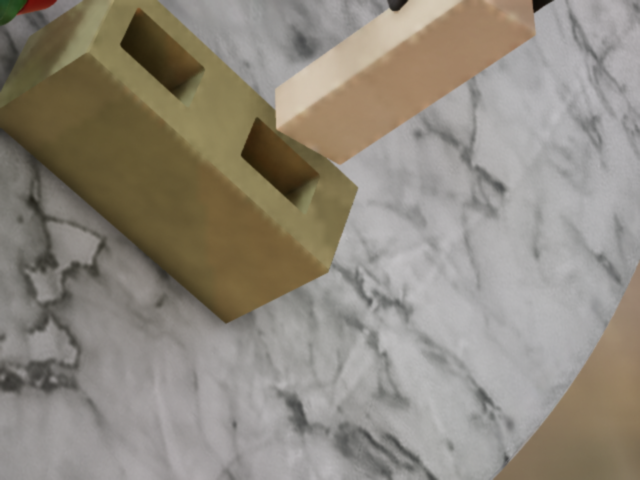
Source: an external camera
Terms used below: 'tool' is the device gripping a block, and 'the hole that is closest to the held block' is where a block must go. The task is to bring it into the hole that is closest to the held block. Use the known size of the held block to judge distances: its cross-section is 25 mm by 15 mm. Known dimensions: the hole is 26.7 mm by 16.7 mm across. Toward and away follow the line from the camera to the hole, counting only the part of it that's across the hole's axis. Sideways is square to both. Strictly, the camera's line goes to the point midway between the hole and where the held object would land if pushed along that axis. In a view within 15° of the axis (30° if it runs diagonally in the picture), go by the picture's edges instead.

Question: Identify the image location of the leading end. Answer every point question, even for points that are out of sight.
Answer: (307, 127)

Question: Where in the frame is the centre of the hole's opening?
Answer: (281, 165)

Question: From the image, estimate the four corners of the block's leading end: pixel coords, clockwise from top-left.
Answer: (273, 88), (338, 125), (340, 166), (274, 130)

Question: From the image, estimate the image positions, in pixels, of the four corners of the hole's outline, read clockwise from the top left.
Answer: (256, 115), (320, 175), (305, 215), (240, 155)

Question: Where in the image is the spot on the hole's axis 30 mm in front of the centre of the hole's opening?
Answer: (354, 124)

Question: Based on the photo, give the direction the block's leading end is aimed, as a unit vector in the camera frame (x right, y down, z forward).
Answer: [-0.69, 0.44, 0.57]

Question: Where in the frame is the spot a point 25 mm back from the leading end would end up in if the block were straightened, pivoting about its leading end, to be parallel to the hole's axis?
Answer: (369, 92)

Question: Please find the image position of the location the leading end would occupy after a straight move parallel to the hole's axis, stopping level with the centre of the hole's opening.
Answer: (278, 144)

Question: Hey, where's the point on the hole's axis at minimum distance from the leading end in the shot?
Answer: (310, 149)

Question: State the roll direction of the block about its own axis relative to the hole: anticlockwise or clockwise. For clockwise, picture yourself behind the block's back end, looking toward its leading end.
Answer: anticlockwise

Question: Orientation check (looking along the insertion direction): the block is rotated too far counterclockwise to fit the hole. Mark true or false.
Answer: True

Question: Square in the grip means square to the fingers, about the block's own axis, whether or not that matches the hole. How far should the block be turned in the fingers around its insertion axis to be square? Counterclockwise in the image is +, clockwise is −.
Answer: -5°

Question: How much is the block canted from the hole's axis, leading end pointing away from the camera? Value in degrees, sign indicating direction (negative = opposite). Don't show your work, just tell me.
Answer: -5

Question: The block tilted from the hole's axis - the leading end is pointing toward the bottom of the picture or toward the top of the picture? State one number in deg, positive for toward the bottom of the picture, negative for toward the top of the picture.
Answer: 4

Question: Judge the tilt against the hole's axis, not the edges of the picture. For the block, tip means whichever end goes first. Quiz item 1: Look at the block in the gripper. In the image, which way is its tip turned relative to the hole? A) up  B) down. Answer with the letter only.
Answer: B

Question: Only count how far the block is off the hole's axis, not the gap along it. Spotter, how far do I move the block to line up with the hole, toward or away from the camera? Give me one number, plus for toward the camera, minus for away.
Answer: +4 mm

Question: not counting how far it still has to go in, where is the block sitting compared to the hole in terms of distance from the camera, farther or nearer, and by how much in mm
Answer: farther, 4 mm
